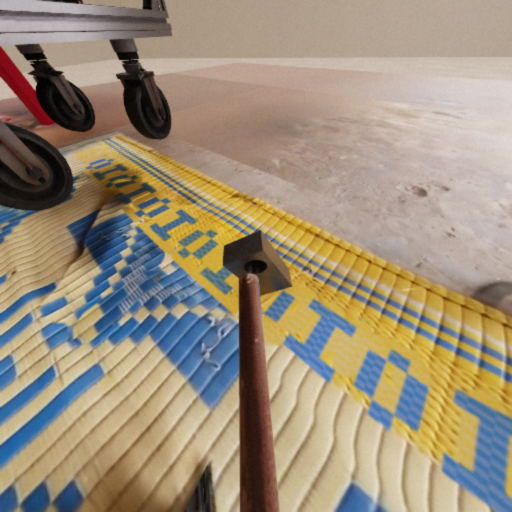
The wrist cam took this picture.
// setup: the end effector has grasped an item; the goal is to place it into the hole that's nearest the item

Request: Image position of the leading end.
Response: (248, 278)
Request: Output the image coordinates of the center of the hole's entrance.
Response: (255, 267)
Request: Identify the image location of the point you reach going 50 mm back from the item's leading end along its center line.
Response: (250, 325)
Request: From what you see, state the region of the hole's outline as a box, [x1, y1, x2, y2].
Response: [243, 260, 267, 273]
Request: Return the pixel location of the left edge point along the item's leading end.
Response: (238, 279)
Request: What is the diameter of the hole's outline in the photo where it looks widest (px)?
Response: 24 px
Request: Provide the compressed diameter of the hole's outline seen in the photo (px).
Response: 13 px
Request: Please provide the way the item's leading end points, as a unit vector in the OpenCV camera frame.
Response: [-0.07, -0.77, 0.64]
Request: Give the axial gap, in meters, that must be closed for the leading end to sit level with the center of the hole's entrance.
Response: 0.009 m
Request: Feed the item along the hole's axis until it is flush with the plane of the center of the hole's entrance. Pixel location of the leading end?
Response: (248, 271)
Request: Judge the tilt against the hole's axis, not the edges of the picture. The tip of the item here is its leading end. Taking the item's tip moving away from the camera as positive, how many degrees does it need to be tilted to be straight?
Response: -1.7°
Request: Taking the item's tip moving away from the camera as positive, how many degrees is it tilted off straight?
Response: 1.7°
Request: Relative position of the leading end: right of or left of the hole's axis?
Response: Left
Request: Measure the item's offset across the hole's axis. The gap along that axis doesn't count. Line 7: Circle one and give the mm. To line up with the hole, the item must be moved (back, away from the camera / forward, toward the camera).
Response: Forward, toward the camera, 8 mm
